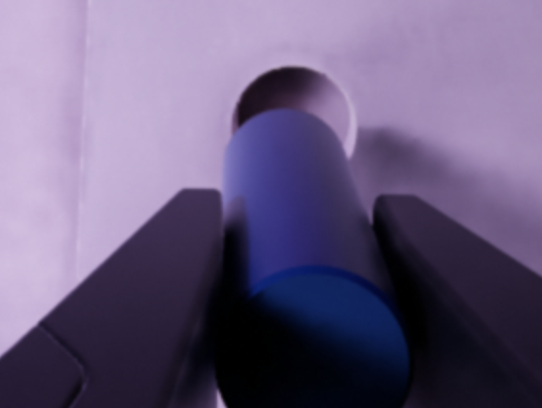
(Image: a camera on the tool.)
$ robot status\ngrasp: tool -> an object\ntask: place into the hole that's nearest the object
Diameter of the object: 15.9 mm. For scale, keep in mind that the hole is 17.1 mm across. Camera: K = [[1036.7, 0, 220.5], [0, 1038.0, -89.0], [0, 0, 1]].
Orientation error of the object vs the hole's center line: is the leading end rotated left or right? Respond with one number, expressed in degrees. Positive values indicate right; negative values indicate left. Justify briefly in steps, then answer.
Leading end at [284, 169]
30 mm back along its center line: [299, 265]
If it were straight, that would be at [283, 219]
The difference has a component of 15.6 px right
At about 10.27 px/mm, that's 15.6 / 10.27 = 1.5 mm
Its rear end leans asin(1.5 / 30) = 3° that way, so its leading end points left
Answer: -3
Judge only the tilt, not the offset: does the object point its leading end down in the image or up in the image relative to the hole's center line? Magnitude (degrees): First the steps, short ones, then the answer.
Leading end at [284, 169]
30 mm back along its center line: [299, 265]
If it were straight, that would be at [283, 219]
The difference has a component of 47.0 px down in the image
At about 10.5 px/mm, that's 47.0 / 10.5 = 4.5 mm
Its rear end leans asin(4.5 / 30) = 9° that way, so its leading end points up in the image
Answer: 9° up
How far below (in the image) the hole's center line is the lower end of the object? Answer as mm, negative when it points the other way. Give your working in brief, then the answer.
Leading end at [284, 169], hole at [293, 128]
Gap along the axis ≈ 14.1 mm
Pushed straight in, it lands at [285, 152]
Its miss has a component of 24.2 px down in the image
Scale that way ≈ 7.26 px/mm
Offset = 24.2 / 7.26 = 3.3 mm
Answer: 3.3
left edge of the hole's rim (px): [232, 128]
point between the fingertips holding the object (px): [280, 242]
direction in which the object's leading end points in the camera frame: [0.01, -0.07, 1.00]
